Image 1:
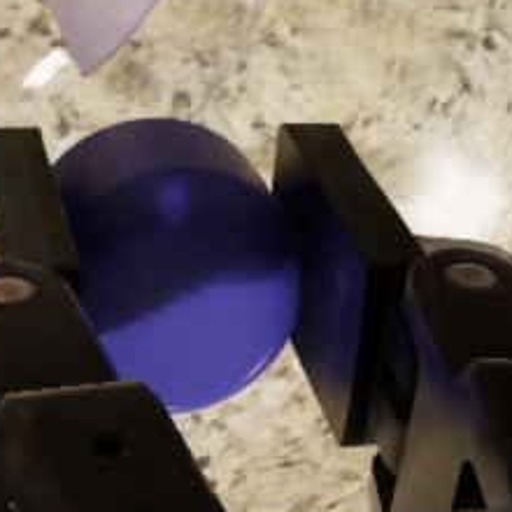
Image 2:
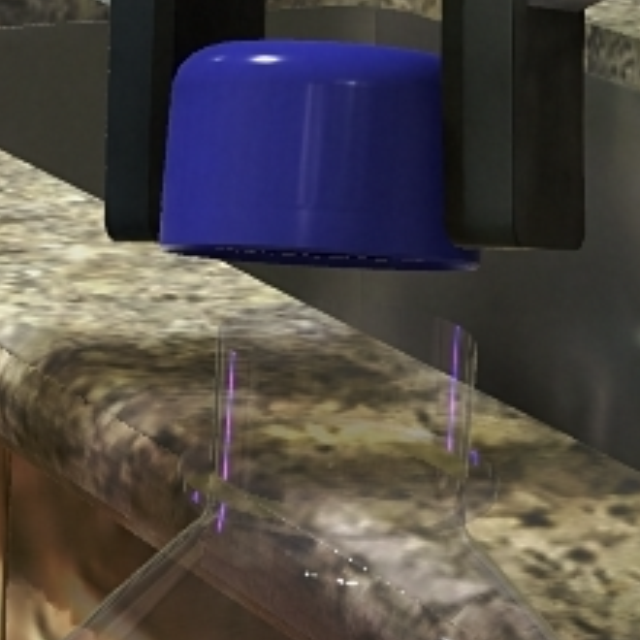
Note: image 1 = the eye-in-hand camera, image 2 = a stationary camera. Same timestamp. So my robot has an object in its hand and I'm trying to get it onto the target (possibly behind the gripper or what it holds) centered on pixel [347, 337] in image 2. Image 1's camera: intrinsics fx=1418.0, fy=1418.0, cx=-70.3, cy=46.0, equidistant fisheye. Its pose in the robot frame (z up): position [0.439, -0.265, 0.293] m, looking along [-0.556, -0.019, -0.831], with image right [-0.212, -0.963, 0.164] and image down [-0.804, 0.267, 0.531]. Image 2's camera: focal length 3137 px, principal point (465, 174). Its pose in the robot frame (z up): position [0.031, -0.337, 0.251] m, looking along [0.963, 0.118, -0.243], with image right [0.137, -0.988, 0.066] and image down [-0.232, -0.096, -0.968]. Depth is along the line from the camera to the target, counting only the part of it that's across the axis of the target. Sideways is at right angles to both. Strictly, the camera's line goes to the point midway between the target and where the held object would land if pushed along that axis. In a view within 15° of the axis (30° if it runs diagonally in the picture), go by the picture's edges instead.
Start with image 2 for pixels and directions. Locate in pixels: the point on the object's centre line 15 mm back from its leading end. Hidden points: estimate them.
(328, 106)
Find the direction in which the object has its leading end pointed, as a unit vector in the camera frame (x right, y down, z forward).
[-0.05, 1.00, -0.07]
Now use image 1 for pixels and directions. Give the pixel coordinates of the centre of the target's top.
(152, 190)
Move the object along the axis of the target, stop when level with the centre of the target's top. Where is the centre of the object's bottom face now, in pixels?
(130, 199)
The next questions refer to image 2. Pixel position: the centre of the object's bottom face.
(319, 260)
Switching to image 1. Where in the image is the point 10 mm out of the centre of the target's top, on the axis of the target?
(176, 240)
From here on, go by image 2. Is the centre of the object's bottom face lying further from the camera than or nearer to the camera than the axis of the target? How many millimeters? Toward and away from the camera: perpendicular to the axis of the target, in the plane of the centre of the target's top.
0.1 mm further
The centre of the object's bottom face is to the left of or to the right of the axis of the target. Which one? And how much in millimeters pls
3.1 mm left
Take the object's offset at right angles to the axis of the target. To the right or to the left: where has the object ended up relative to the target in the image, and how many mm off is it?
To the left, 3.1 mm
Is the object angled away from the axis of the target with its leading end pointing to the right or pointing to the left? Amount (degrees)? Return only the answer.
0.0°
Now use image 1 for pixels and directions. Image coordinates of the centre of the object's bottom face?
(147, 237)
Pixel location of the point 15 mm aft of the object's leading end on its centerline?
(171, 290)
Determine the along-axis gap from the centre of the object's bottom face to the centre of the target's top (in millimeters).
7.6
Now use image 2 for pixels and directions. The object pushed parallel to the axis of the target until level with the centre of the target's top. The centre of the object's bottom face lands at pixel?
(315, 335)
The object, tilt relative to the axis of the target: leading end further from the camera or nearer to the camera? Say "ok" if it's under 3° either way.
nearer
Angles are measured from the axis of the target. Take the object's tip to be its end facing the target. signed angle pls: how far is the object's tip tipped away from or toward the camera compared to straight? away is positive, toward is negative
-18.4°
